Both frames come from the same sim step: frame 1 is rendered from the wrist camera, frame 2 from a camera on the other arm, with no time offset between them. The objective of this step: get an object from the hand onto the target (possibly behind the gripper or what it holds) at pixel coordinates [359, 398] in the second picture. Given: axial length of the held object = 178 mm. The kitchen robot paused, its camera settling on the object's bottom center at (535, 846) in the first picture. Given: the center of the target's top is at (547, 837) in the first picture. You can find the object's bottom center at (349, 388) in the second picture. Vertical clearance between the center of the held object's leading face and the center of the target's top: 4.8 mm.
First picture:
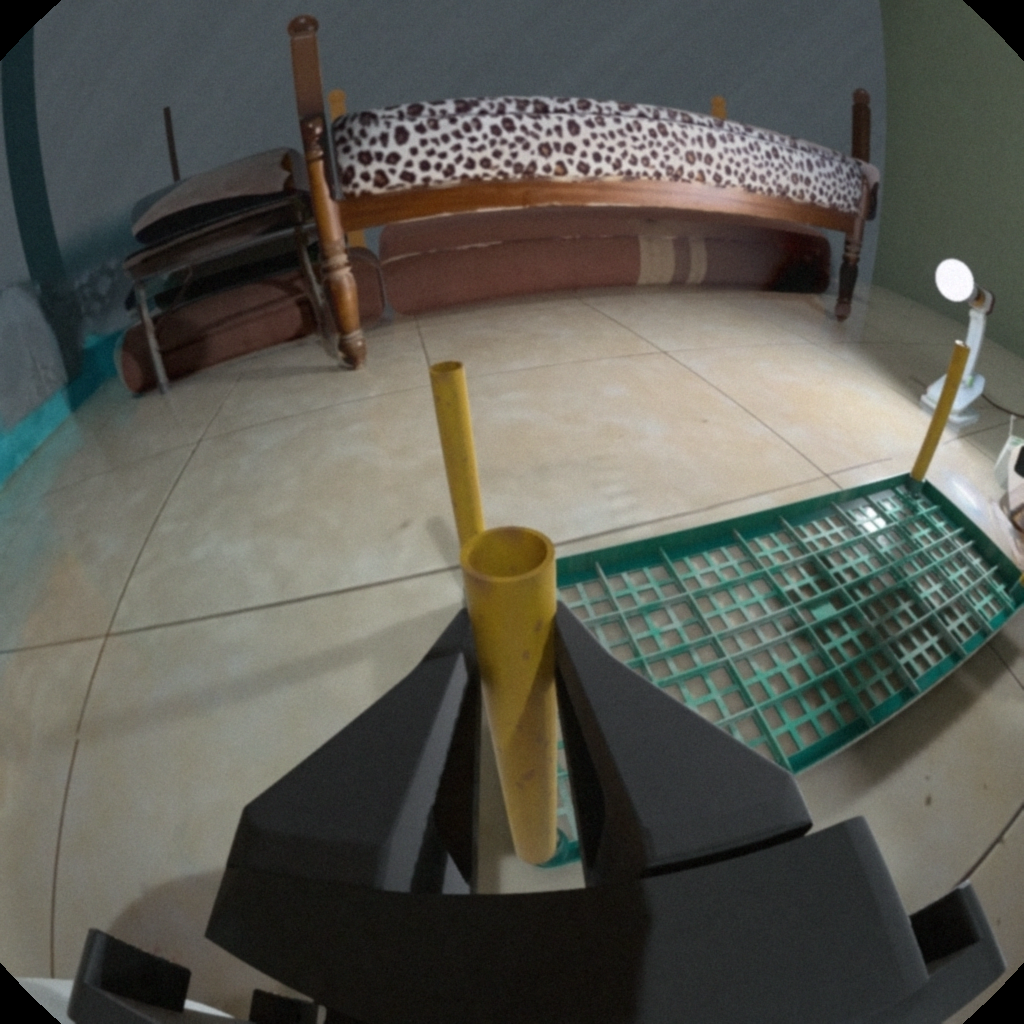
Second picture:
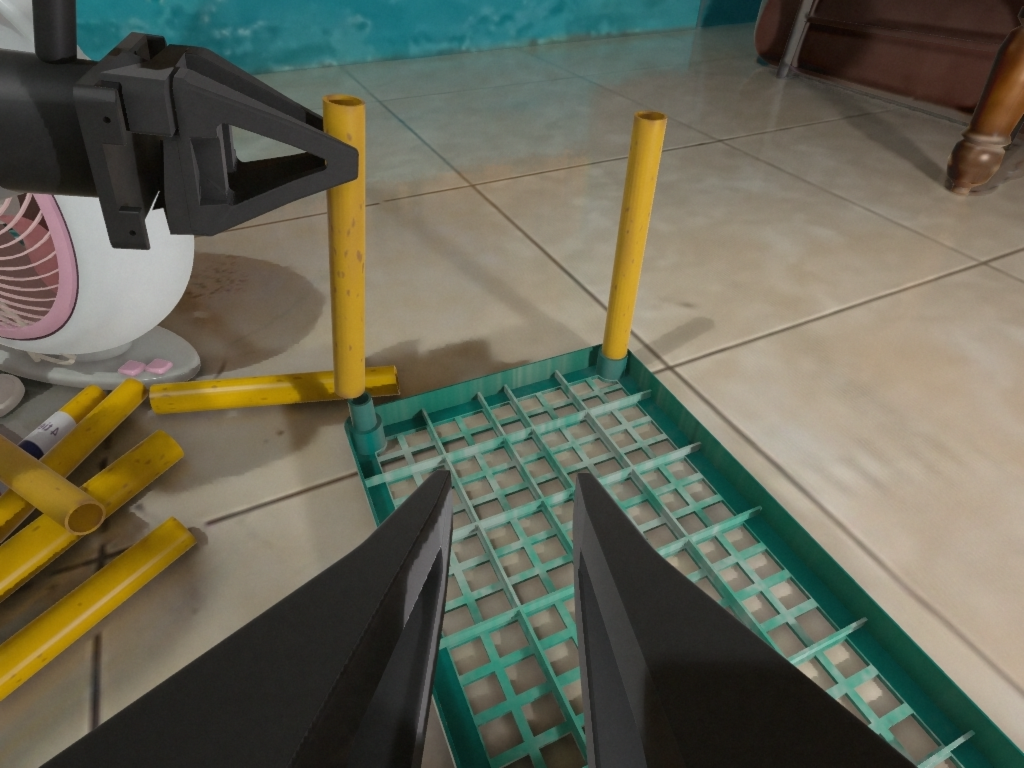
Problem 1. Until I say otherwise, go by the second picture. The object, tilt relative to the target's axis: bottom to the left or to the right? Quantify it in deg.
Left, 8 deg
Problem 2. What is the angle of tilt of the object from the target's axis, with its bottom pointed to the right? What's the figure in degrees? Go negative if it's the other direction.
-8
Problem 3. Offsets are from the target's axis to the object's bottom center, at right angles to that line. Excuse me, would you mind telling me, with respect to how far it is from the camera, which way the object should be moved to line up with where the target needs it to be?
Nearer the camera
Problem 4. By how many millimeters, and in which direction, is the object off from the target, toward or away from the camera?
6.3 mm away from the camera
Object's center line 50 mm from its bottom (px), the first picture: (531, 809)
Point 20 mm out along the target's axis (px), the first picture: (546, 829)
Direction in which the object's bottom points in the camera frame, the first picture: [0.07, 0.86, 0.51]
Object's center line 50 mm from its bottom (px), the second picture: (348, 325)
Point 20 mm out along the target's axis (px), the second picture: (354, 375)
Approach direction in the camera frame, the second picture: [-0.01, 0.76, 0.65]
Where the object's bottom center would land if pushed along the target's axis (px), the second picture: (350, 394)
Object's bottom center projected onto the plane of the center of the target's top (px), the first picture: (535, 848)
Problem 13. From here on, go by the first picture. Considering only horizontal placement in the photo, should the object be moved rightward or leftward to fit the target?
It should be moved rightward.
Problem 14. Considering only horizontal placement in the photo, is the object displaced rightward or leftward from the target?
It's displaced leftward.
